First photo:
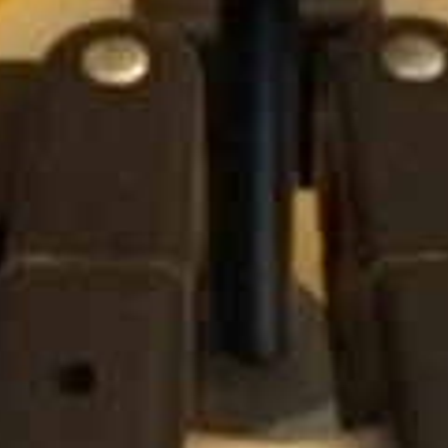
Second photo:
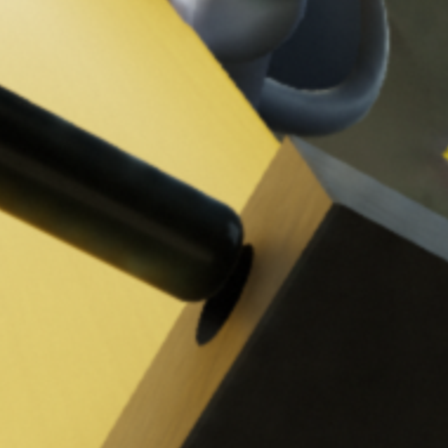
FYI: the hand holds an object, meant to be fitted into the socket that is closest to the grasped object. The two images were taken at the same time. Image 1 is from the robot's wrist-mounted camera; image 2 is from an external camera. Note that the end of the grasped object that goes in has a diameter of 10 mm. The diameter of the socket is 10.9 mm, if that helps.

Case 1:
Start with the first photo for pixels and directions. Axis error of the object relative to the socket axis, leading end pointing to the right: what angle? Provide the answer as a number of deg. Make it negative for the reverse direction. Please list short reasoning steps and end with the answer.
Leading end at [250, 344]
30 mm back along its center line: [248, 132]
If it were straight, that would be at [249, 131]
The difference has a component of 1.0 px to the left
At about 9.43 px/mm, that's 1.0 / 9.43 = 0.1 mm
Its back end leans asin(0.1 / 30) = 0° that way
=> 0

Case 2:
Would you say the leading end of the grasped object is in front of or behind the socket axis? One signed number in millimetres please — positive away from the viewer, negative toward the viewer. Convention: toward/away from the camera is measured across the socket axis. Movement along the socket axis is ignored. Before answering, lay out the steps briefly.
The first photo: leading end at [250, 344], socket at [247, 336]
The second photo: leading end at [228, 265], socket at [224, 294]
Let g be the gap along the axis, d the offset away from the first photo's camera, and s the offset to the right in the first photo
s ≈ 0.4 mm
In the first photo it looks -1.0 mm out along the axis: 0.77 g + 0.64 d = -1.0
In the second photo it looks -2.6 mm across the axis (down is positive): 0.71 d - 0.7 s = -2.6
Solving: g = 1.4 mm, d = -3.3 mm
=> -3.3
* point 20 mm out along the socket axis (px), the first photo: [246, 201]
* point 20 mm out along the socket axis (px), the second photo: [36, 199]
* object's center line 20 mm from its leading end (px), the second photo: [36, 167]
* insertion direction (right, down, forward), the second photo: [0.88, 0.44, 0.19]
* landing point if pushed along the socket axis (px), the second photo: [241, 272]
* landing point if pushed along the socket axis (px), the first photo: [250, 353]
